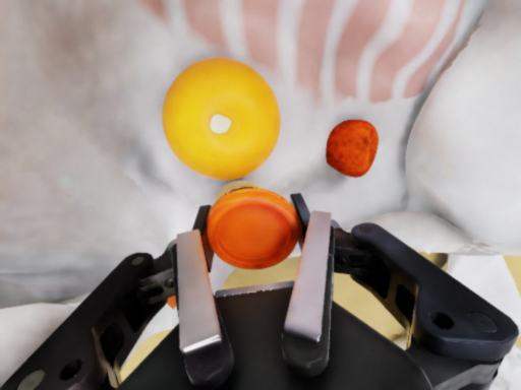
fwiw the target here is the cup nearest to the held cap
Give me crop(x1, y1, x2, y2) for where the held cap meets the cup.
crop(190, 150, 340, 300)
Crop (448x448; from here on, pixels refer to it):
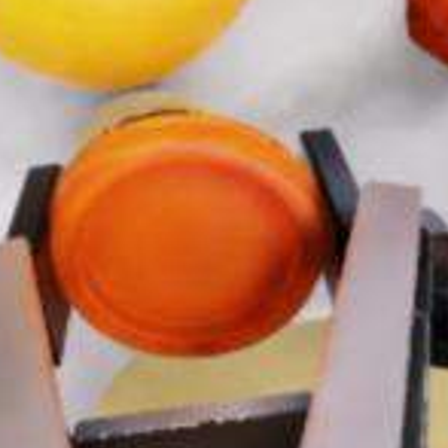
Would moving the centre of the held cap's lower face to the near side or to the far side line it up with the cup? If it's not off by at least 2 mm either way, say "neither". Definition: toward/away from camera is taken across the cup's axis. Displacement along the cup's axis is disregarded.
far side
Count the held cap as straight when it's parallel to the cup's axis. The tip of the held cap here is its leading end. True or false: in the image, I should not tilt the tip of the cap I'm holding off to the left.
False
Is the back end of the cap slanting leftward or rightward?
It slants leftward.
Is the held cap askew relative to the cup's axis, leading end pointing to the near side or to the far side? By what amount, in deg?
near side, 2°
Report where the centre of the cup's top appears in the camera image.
(170, 199)
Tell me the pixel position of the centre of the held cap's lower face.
(188, 232)
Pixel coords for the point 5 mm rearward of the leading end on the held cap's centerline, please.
(188, 247)
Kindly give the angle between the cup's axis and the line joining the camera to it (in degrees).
27°
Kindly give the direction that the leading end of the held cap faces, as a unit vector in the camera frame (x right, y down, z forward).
[-0.03, -0.44, 0.90]
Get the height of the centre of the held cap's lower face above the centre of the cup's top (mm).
24.2 mm
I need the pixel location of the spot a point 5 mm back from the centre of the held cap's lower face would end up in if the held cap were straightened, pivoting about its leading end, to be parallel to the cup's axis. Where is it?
(193, 245)
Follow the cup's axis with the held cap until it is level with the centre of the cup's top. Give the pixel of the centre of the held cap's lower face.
(170, 180)
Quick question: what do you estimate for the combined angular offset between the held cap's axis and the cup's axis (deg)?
10°
